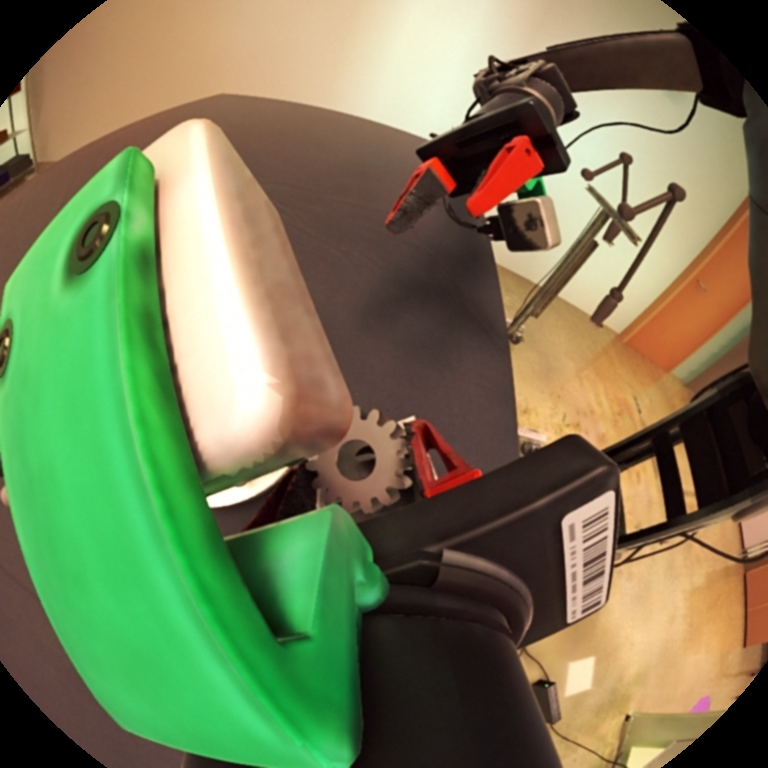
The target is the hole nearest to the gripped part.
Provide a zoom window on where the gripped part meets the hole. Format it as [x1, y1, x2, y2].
[250, 280, 530, 560]
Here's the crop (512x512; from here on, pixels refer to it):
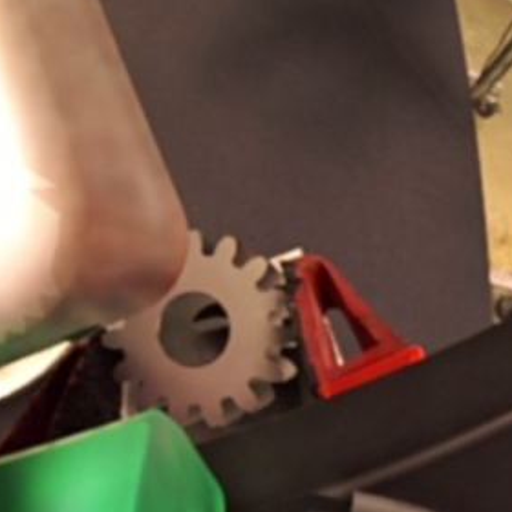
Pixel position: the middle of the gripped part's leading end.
[220, 332]
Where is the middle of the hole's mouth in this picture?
[216, 401]
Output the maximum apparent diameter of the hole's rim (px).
167 px
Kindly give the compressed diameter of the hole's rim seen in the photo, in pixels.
164 px
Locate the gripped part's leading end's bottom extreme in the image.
[221, 417]
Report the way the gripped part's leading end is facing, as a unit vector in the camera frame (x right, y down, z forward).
[0.18, 0.26, 0.95]
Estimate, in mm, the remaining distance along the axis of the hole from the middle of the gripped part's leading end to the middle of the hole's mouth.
Unclear from nearly end-on: probably 0 to 15 mm. A look from the side would help.
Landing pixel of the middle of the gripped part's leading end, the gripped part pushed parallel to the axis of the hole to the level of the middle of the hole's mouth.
[226, 336]
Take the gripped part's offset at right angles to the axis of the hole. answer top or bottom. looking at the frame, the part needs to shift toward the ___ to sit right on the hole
bottom
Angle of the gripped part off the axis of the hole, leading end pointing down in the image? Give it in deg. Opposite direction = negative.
-6
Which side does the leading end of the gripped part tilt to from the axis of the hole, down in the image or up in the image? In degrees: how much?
Up, 6°
